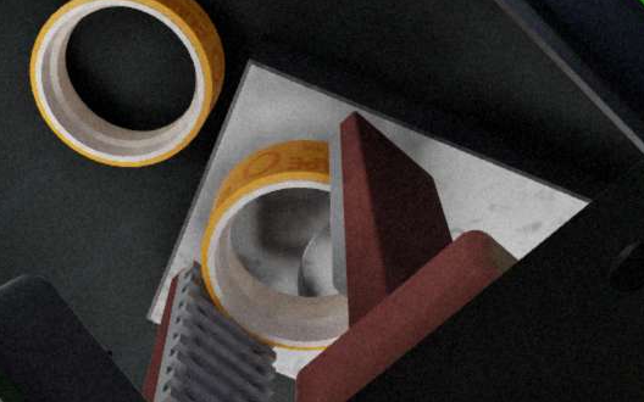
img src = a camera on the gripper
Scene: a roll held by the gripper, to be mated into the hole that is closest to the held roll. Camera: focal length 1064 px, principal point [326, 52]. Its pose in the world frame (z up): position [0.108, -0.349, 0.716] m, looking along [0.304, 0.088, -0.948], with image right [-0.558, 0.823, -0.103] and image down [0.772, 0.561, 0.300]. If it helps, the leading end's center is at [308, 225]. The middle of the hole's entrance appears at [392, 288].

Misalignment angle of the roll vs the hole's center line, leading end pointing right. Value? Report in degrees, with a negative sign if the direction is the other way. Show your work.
Leading end at [308, 225]
10 mm back along its center line: [304, 255]
If it were straight, that would be at [301, 252]
The difference has a component of 3.5 px right
At about 5.91 px/mm, that's 3.5 / 5.91 = 0.6 mm
Its tail end leans asin(0.6 / 10) = 3° that way, so its leading end points left
So: -3

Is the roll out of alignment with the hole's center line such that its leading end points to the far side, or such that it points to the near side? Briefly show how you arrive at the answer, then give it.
Leading end at [308, 225]
10 mm back along its center line: [304, 255]
If it were straight, that would be at [301, 252]
The difference has a component of 2.2 px to the far side
At about 5.26 px/mm, that's 2.2 / 5.26 = 0.4 mm
Its tail end leans asin(0.4 / 10) = 2° that way, so its leading end points to the near side
So: Near side

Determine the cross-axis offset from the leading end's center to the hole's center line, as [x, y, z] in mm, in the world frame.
[4.2, 20.9, 0.0]

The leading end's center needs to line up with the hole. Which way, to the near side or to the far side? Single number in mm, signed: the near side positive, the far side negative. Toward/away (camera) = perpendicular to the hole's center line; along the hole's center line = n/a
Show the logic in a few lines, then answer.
Leading end at [308, 225], hole at [392, 288]
Gap along the axis ≈ 6.1 mm
Pushed straight in, it lands at [312, 210]
Its miss has a component of 62.8 px to the near side
Scale that way ≈ 4.83 px/mm
Offset = 62.8 / 4.83 = 13.0 mm
So: -13.0

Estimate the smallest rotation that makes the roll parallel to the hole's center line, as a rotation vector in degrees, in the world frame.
[4, -1, 0]

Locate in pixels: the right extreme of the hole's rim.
[487, 305]

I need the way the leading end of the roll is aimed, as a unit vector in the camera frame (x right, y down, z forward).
[0.05, -0.35, 0.94]
